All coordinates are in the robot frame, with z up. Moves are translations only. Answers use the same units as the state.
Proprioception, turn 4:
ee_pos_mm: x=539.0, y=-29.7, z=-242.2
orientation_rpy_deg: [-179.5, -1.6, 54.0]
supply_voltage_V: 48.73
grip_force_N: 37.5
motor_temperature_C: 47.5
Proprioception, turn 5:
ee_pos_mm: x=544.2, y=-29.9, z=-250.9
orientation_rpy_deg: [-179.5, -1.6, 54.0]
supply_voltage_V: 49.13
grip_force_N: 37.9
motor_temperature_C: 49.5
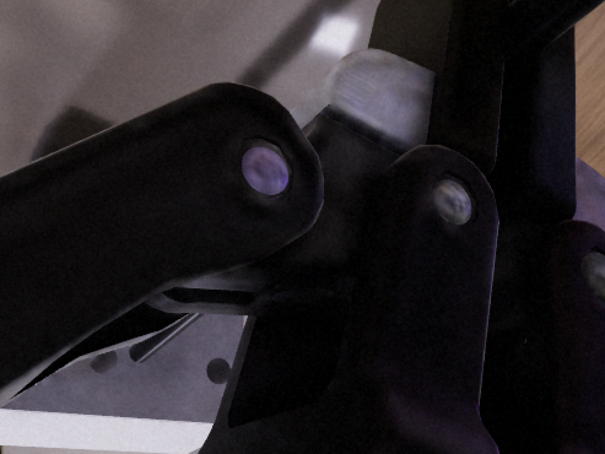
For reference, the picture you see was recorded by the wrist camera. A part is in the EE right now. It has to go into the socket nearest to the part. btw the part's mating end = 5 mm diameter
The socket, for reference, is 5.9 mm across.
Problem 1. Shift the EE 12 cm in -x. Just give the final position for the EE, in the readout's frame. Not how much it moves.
x=424.2, y=-29.9, z=-250.9

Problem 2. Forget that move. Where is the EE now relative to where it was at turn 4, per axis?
x=5.2, y=-0.2, z=-8.7

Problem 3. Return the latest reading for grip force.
37.9 N
